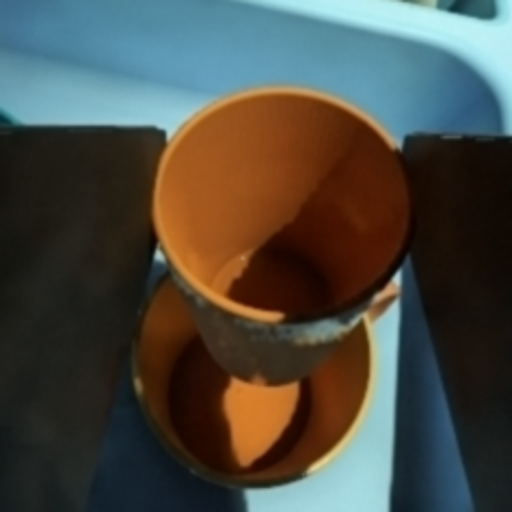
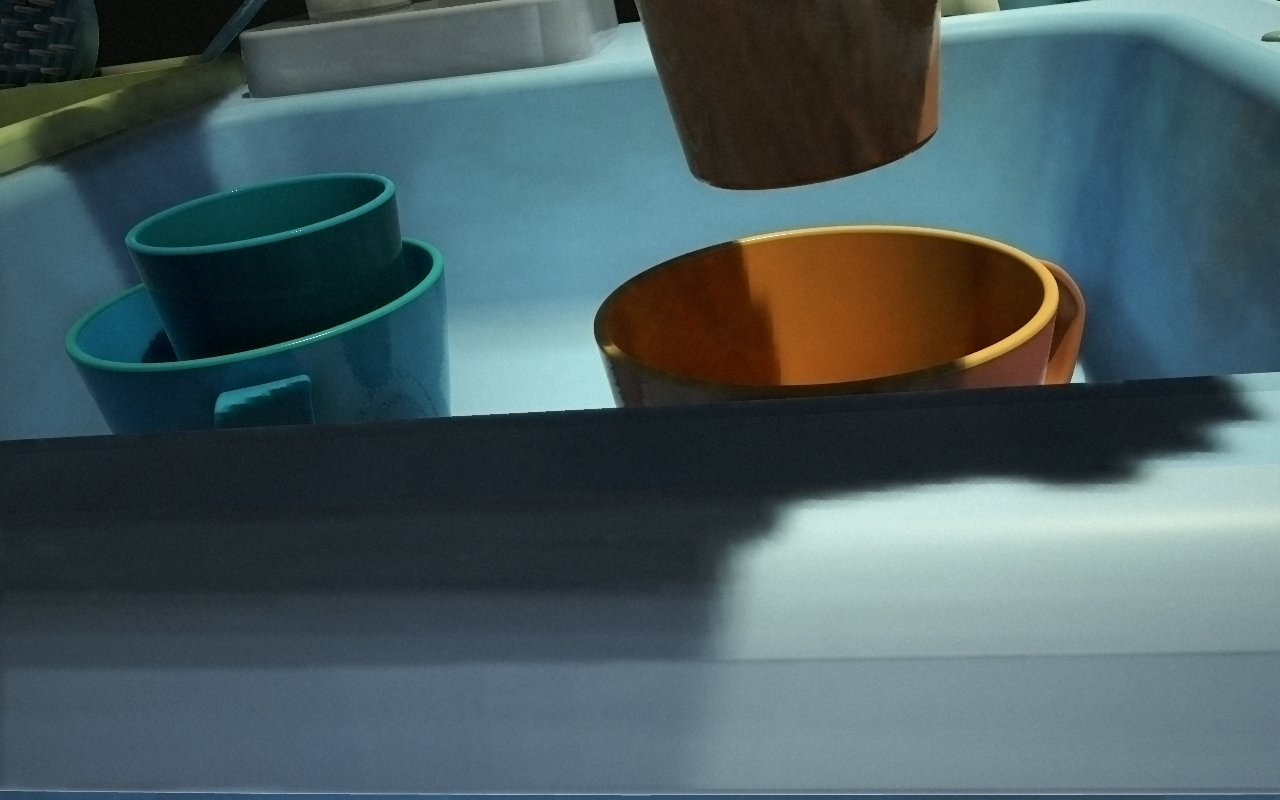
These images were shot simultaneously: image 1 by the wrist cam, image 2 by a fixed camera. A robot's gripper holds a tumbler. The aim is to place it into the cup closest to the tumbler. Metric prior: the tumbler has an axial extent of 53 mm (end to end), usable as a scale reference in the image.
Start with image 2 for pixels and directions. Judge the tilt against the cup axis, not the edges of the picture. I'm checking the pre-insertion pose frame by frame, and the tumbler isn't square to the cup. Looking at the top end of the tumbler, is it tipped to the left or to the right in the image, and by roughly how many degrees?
To the left, about 5°

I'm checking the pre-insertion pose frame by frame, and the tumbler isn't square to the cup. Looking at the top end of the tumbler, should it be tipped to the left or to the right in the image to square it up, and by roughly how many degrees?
To the right, about 5°

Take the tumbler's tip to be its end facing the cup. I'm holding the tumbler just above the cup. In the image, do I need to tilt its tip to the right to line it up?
No
